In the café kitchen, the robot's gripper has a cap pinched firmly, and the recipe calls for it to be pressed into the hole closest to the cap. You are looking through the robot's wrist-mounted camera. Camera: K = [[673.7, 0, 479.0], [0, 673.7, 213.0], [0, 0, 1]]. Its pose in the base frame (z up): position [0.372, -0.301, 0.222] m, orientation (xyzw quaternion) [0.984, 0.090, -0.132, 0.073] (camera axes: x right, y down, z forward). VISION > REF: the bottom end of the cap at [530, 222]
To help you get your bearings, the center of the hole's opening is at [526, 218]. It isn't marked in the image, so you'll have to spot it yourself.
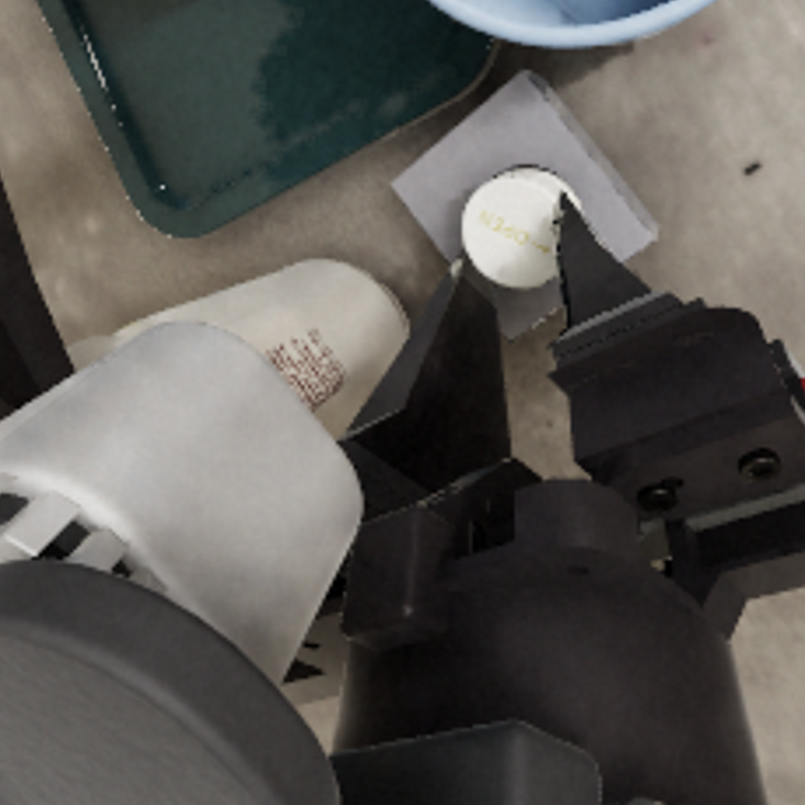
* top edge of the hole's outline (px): [527, 164]
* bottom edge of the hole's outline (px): [526, 271]
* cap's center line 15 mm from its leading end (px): [513, 234]
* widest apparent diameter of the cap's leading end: 108 px
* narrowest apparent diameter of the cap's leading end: 101 px
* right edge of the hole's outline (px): [580, 220]
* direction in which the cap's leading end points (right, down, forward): [0.35, -0.20, 0.91]
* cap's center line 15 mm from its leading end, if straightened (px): [518, 229]
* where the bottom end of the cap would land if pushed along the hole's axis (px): [537, 217]

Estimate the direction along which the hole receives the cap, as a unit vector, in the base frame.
[0.00, 0.00, -1.00]

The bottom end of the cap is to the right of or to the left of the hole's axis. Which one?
right

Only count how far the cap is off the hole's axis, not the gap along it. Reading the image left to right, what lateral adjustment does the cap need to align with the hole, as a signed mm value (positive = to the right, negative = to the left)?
-3 mm

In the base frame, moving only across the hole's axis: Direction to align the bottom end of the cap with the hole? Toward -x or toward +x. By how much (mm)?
-x, 3 mm

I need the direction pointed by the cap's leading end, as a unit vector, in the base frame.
[0.07, 0.09, -0.99]

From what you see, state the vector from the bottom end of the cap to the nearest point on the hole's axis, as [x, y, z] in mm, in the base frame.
[-3.1, -0.9, 0.0]

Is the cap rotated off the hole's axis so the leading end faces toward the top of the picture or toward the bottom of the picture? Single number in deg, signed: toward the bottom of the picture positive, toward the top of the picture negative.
-5

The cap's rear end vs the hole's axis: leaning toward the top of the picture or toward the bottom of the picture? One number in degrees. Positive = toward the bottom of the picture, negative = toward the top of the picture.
5
